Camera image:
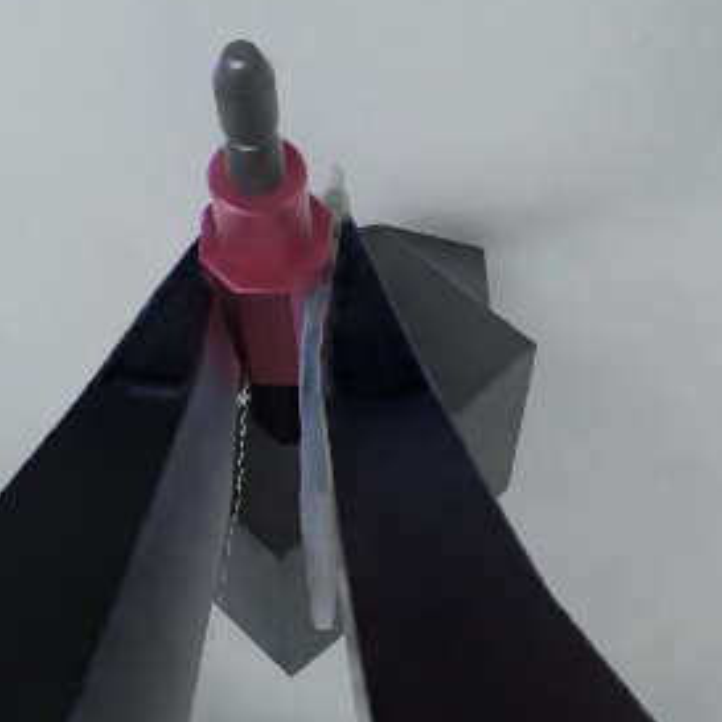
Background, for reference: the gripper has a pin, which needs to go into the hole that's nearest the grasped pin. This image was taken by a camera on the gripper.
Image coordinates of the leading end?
(280, 334)

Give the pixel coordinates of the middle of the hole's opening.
(308, 391)

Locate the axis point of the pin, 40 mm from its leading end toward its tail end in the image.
(243, 79)

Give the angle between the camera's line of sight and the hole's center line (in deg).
32 degrees

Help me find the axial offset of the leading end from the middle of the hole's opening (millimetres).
14 mm

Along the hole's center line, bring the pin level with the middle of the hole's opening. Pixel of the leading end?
(286, 415)

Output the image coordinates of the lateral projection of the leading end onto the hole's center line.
(305, 309)

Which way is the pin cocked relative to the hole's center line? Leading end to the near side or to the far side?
far side

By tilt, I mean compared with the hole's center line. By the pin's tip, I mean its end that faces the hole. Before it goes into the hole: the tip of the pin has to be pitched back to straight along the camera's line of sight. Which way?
Toward the lens

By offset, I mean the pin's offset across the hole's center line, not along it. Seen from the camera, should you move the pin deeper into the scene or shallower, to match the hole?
Deeper

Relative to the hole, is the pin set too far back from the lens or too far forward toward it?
Too far forward toward the lens, 3 mm.

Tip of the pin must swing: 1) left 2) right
1

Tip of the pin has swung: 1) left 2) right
2
